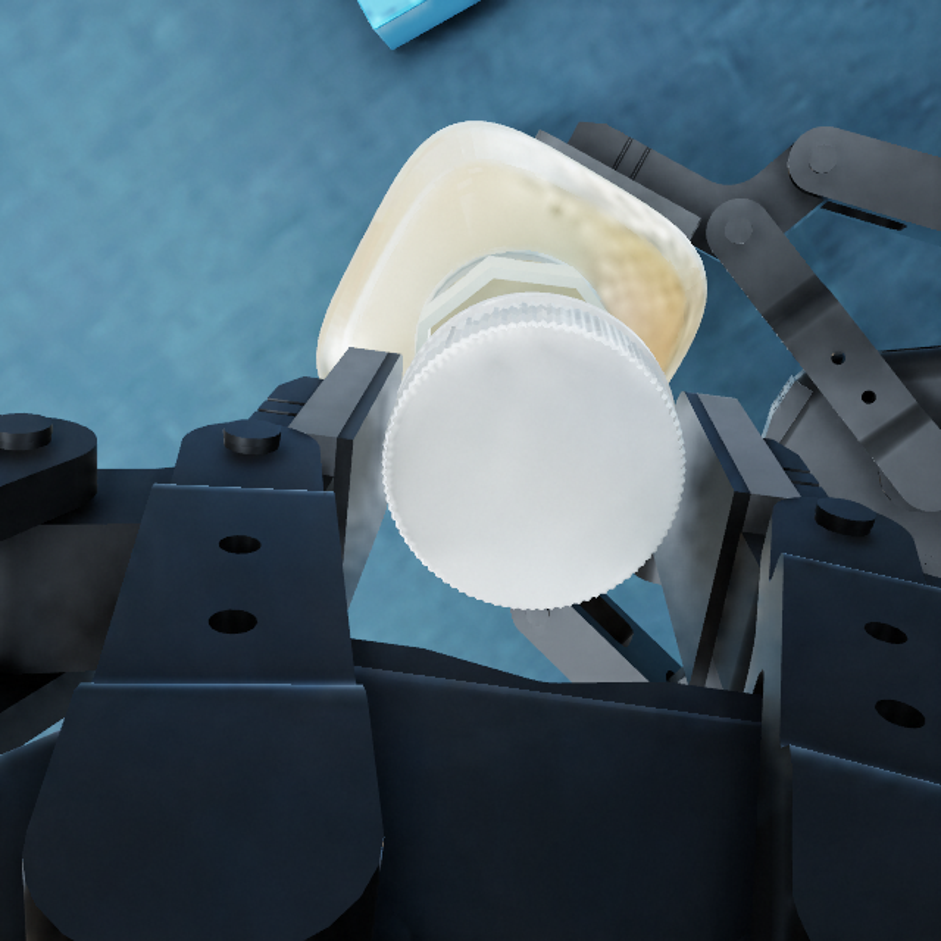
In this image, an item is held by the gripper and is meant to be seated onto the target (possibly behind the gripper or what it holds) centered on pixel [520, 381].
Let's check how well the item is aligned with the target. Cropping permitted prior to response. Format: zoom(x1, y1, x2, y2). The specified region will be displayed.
zoom(300, 170, 770, 640)
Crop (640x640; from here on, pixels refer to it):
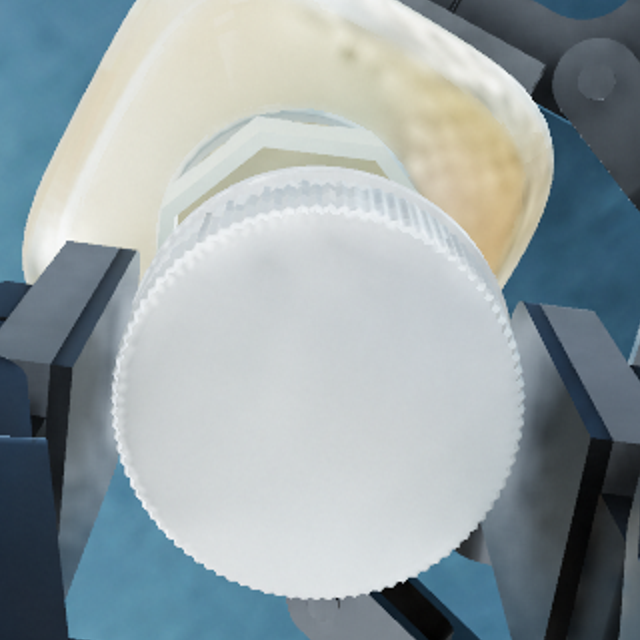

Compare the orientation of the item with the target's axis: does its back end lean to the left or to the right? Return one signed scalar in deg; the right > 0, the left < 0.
-3

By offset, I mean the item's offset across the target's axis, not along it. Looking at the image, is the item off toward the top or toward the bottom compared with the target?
It's off toward the bottom of the image.

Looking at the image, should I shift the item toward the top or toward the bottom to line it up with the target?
Shift it toward the top of the image.
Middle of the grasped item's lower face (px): (316, 357)
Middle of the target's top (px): (299, 287)
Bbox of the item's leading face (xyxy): [127, 165, 509, 534]
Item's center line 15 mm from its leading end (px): (316, 404)
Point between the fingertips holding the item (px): (313, 394)
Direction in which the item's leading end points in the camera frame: [0.06, -0.30, 0.95]
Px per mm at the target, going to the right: 10.1

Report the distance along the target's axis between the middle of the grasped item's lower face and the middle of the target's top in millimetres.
Unclear when looking along the axis: about 0 to 14 mm. A side view would help.
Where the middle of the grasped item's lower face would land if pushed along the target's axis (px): (314, 344)
